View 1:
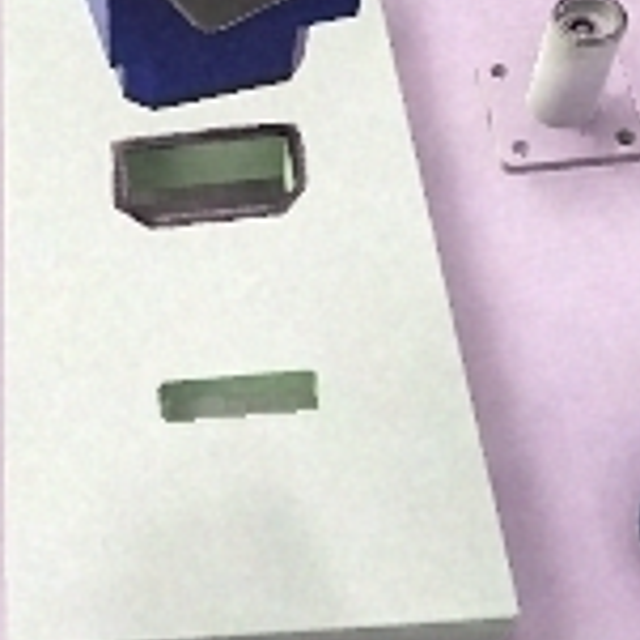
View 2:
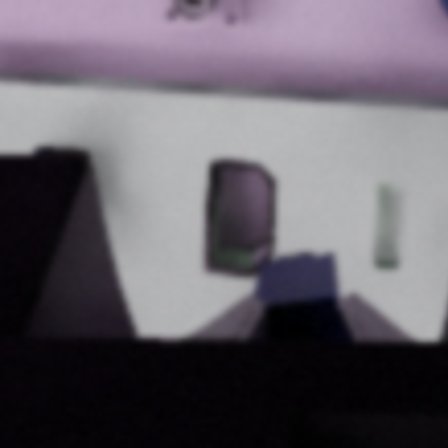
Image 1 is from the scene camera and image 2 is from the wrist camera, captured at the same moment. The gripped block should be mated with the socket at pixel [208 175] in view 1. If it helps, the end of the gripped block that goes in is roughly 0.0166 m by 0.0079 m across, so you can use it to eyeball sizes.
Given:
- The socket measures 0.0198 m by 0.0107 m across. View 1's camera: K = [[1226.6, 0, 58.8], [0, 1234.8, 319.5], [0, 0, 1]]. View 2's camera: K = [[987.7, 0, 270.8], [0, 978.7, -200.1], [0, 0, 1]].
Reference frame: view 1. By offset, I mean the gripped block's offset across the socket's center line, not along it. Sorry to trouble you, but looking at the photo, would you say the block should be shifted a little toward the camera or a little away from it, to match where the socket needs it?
away
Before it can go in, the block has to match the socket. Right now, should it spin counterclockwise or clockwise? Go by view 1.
clockwise
